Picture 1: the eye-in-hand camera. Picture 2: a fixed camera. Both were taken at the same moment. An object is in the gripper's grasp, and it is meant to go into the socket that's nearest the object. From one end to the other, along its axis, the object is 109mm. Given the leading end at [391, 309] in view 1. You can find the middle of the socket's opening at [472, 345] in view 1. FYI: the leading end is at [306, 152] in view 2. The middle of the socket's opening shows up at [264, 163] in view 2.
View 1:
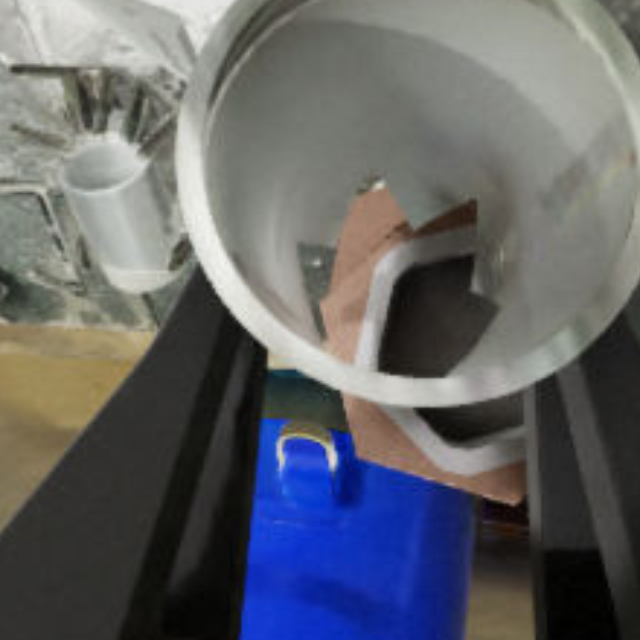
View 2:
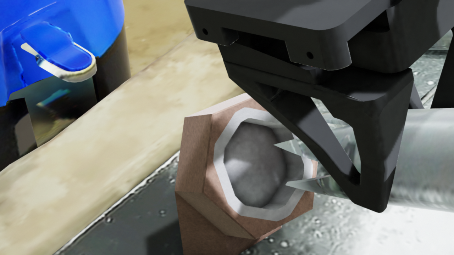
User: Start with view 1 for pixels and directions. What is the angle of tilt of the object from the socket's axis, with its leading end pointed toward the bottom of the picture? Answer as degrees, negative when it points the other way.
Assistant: 3.6

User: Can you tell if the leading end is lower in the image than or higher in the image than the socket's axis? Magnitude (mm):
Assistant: 7 mm higher

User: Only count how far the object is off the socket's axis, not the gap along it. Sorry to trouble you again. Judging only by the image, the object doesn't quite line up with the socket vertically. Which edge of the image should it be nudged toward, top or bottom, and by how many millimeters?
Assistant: Bottom, 7 mm

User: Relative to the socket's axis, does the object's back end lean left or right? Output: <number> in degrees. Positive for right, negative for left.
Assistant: -0.8

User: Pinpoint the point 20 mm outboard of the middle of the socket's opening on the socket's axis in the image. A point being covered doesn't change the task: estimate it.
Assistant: [486, 345]

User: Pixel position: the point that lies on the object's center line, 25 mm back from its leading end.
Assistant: [393, 294]

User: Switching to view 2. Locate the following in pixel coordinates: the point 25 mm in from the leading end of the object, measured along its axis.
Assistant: [343, 154]

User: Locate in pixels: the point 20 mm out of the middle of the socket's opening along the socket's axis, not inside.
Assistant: [290, 162]

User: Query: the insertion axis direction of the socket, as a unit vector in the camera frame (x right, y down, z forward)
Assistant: [-0.50, 0.05, 0.86]

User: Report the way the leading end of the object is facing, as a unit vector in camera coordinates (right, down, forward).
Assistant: [-0.55, 0.00, 0.84]

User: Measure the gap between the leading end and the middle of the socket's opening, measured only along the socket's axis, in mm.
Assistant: 6

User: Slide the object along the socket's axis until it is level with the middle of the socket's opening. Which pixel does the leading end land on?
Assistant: [298, 152]

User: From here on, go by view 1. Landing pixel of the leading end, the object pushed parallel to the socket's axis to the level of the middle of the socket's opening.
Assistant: [390, 311]

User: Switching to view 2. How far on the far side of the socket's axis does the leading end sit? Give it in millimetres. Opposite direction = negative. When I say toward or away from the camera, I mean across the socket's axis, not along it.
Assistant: 18
